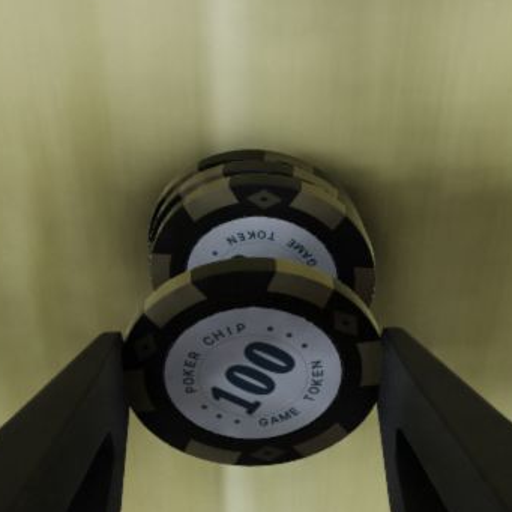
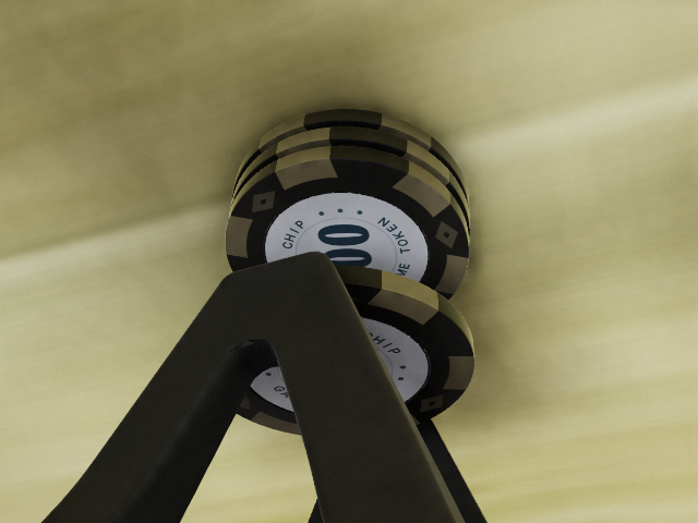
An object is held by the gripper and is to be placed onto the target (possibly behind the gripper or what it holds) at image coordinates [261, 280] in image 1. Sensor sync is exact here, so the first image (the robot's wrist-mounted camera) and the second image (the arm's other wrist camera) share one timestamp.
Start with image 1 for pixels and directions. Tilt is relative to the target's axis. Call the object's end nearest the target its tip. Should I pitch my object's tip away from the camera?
No.

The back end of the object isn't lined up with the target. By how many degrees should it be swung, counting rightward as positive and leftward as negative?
-5.7°

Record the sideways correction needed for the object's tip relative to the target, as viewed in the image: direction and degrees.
Right, 5.7°
